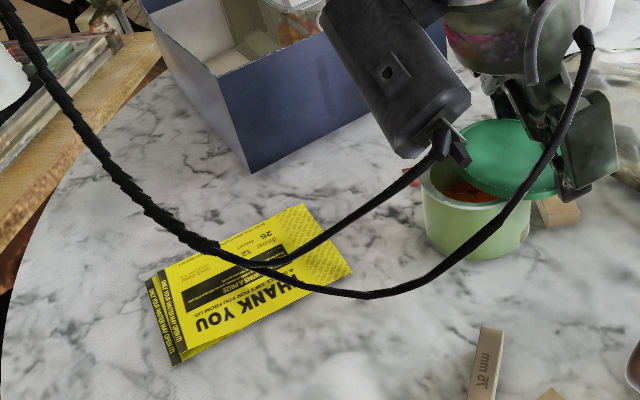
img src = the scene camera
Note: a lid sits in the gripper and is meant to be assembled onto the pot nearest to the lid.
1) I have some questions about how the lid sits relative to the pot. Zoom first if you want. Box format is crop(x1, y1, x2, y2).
crop(350, 20, 640, 310)
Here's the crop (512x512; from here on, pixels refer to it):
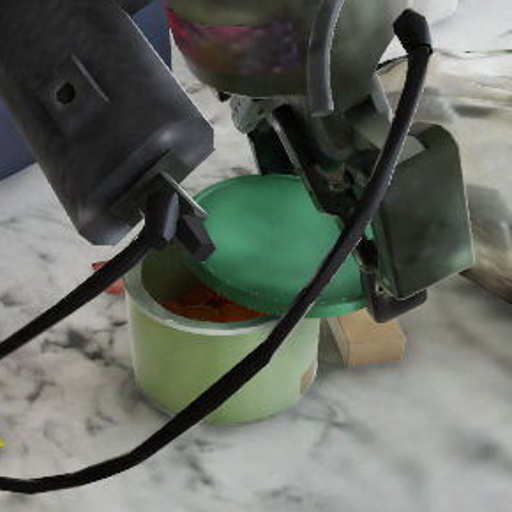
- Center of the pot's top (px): [221, 262]
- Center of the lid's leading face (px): [284, 246]
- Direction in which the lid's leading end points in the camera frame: [0.02, 0.72, 0.69]
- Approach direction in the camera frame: [0.20, 0.72, 0.66]
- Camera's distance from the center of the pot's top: 42.4 cm
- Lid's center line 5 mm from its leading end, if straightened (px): [284, 236]
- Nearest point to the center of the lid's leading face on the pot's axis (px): [221, 245]
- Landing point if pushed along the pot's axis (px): [283, 263]

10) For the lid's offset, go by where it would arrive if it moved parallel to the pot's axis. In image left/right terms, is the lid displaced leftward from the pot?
No

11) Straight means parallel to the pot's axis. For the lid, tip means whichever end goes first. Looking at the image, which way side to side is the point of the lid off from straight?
Left
